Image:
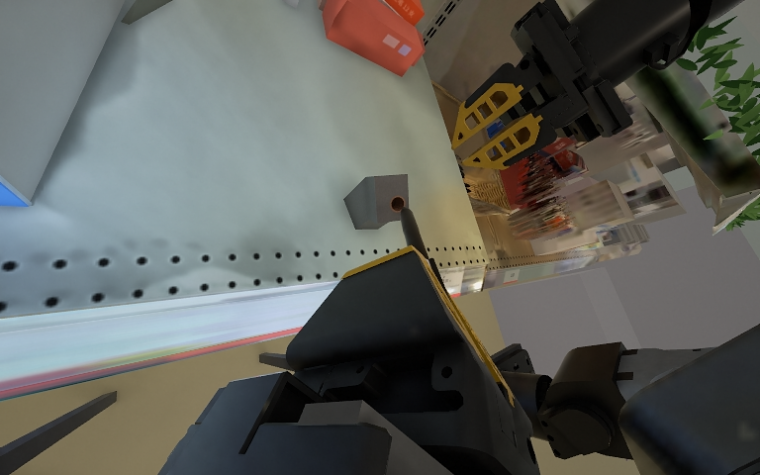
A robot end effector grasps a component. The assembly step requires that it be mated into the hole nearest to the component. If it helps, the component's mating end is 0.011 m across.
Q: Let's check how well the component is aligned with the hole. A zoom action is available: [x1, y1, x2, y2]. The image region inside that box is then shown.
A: [370, 170, 470, 270]
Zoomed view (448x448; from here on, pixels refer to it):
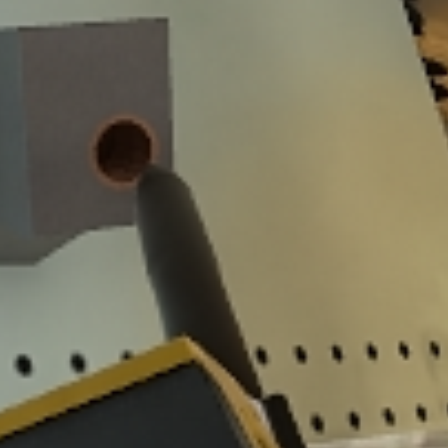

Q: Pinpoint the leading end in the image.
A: [153, 170]

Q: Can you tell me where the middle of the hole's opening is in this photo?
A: [124, 151]

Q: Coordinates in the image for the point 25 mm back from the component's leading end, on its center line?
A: [168, 217]

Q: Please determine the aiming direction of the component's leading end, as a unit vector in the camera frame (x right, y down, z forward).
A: [-0.02, -0.44, 0.90]

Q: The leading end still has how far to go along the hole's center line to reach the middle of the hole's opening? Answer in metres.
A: 0.0188 m

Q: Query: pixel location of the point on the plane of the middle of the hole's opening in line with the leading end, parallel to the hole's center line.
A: [117, 161]

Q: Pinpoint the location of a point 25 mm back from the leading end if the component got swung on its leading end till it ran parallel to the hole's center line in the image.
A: [212, 185]

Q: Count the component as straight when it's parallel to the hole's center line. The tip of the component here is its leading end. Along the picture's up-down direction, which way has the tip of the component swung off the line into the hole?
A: Upward

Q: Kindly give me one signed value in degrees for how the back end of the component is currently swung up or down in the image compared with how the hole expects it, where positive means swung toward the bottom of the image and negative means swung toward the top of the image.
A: +17°

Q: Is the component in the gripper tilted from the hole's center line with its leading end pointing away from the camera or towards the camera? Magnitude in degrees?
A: 14° away

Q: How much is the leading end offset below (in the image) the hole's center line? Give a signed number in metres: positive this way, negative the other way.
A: +0.0024

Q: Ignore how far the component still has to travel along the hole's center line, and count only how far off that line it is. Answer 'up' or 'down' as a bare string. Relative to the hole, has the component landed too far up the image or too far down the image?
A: down
